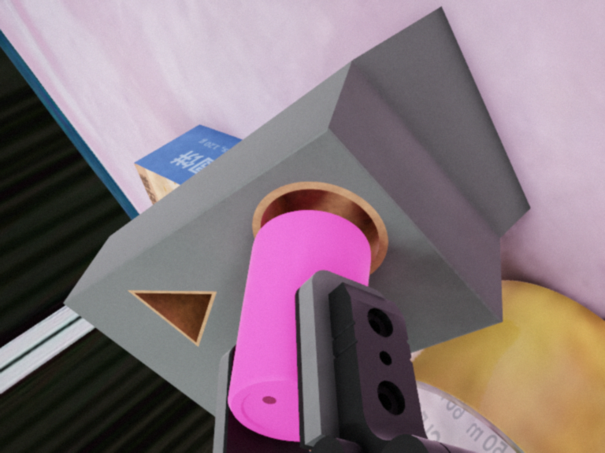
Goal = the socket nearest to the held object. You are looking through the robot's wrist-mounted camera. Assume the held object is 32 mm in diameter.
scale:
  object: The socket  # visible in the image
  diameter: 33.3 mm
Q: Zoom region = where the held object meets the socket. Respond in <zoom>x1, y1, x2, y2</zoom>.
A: <zoom>170, 143, 480, 453</zoom>
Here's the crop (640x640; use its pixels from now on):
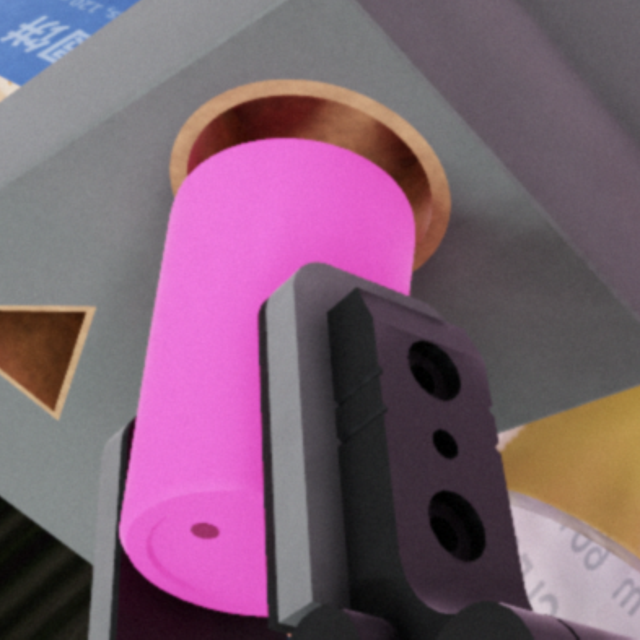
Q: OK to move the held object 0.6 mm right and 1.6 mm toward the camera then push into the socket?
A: No. Swing the held object's rear end 8° left, pivoting on its leading end. Then make that move, and slide it straight in.
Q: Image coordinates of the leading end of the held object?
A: (292, 227)
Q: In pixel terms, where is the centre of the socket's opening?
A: (307, 194)
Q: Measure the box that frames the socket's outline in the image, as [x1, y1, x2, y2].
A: [186, 94, 431, 282]
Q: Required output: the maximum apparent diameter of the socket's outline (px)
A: 249 px
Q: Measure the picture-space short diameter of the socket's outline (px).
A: 181 px
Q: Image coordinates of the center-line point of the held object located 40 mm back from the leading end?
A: (262, 497)
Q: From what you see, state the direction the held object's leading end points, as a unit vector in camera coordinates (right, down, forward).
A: [0.09, -0.69, 0.72]
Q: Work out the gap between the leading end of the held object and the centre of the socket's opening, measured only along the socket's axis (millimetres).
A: 5.2 mm
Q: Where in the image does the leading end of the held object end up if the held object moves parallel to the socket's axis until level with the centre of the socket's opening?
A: (300, 201)
